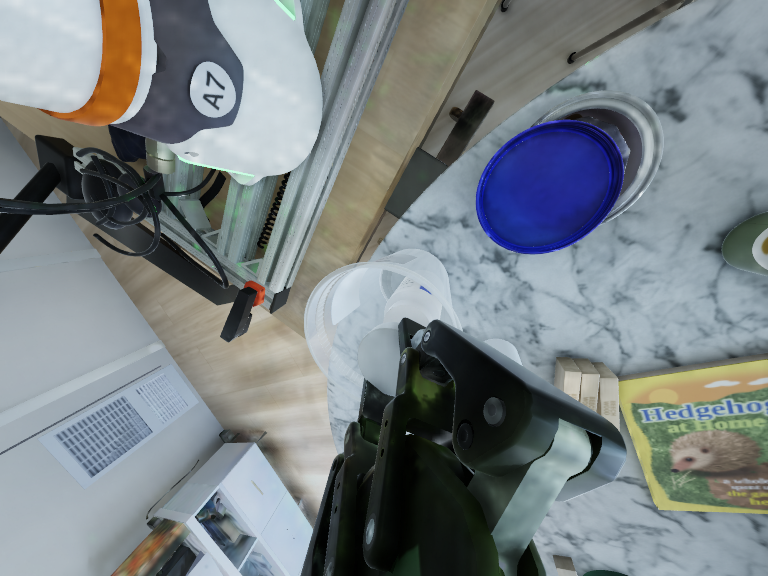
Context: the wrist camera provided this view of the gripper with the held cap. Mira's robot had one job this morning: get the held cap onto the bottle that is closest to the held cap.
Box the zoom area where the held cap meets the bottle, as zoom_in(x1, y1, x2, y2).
zoom_in(350, 310, 470, 430)
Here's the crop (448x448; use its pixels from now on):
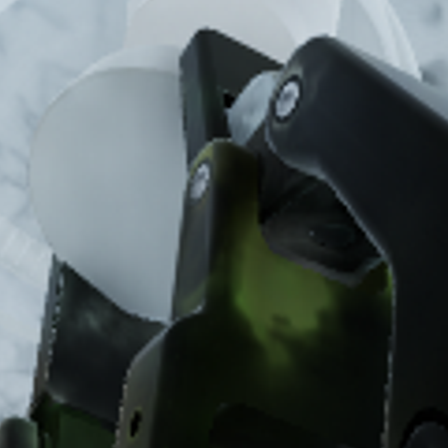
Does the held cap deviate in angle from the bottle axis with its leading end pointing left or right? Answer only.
Right
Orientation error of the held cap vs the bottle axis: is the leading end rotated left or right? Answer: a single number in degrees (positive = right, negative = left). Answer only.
6
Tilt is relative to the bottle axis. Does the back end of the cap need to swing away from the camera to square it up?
Yes
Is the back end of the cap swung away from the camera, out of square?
No
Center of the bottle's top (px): (210, 65)
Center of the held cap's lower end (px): (170, 165)
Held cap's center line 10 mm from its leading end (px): (152, 190)
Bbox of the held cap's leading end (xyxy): [56, 44, 296, 283]
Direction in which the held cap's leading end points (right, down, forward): [0.36, -0.17, 0.92]
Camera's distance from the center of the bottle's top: 19.5 cm
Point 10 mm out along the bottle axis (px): (200, 88)
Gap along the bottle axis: 36.9 mm
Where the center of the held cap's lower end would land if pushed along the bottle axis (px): (211, 68)
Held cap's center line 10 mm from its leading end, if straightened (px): (156, 199)
